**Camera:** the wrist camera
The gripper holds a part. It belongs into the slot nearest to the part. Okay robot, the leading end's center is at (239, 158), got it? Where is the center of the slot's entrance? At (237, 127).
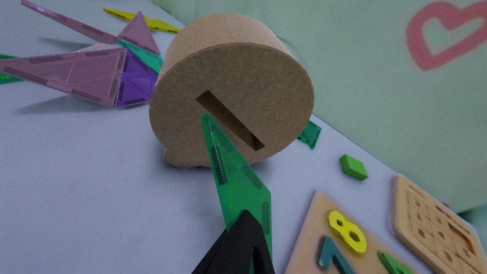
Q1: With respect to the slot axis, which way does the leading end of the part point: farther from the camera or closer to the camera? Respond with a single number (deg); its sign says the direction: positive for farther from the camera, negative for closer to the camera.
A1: 24

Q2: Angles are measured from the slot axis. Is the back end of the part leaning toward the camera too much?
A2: Yes

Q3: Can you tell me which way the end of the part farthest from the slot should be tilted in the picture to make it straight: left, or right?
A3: Right

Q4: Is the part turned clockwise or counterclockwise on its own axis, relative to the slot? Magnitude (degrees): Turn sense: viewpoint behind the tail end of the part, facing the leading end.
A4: counterclockwise, 1 deg

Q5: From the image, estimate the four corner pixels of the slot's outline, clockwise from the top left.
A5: (194, 99), (208, 89), (265, 146), (255, 151)

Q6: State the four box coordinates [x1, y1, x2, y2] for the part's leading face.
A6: [201, 111, 270, 194]

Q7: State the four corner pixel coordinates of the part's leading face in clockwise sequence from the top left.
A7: (201, 116), (208, 111), (270, 192), (264, 194)

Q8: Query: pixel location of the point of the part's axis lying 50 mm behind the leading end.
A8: (219, 235)

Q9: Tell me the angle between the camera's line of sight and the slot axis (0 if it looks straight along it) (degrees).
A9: 47 deg

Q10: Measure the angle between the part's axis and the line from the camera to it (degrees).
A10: 37 deg

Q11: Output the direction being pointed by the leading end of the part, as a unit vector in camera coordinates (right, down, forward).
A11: [0.13, -0.47, 0.87]

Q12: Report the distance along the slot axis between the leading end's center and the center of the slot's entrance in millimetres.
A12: 27.5 mm

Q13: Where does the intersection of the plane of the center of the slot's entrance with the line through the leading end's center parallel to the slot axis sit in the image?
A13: (233, 127)

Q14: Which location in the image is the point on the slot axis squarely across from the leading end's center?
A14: (243, 157)

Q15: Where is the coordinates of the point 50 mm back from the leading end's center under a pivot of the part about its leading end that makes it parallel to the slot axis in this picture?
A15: (257, 251)
